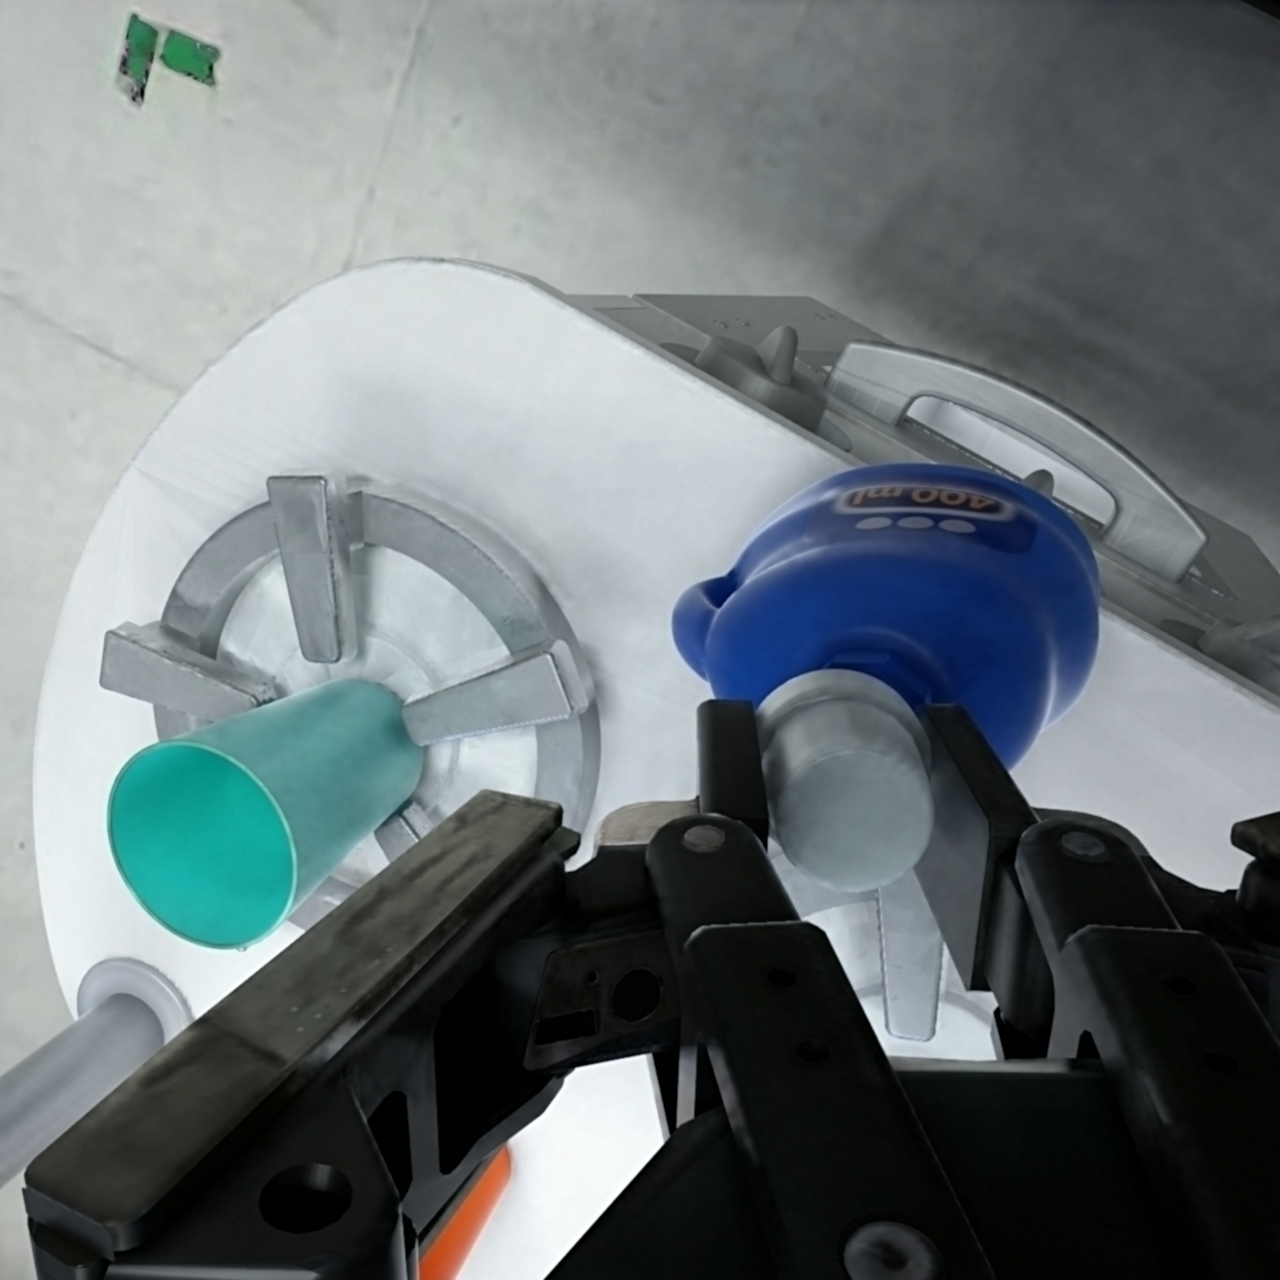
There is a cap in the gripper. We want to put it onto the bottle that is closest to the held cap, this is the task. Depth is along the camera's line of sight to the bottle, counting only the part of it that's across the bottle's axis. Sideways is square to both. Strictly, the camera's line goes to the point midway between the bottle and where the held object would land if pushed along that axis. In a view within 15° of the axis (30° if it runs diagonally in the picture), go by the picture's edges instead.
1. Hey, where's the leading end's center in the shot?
(831,755)
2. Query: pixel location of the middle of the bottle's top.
(861,723)
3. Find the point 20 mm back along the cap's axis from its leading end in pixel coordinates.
(850,809)
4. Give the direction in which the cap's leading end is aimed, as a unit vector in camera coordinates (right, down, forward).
[0.04, -0.24, 0.97]
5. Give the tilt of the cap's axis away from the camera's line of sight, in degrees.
20°
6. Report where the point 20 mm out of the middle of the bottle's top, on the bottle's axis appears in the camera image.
(839,771)
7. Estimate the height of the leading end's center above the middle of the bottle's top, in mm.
12.9 mm
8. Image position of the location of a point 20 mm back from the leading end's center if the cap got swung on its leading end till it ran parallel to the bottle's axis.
(804,810)
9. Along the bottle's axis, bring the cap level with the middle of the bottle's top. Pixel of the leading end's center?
(846,726)
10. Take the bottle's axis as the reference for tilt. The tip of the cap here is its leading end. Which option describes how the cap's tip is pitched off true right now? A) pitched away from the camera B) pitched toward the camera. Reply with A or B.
A
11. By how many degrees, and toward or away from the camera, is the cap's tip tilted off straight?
8 degrees, away from the camera.
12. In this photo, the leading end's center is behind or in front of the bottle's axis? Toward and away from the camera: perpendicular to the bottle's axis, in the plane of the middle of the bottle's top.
Behind
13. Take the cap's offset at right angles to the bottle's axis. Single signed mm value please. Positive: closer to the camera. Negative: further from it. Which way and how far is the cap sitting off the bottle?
-1.4
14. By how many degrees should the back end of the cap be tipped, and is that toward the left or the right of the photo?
14°, toward the left.
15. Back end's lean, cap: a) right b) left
a
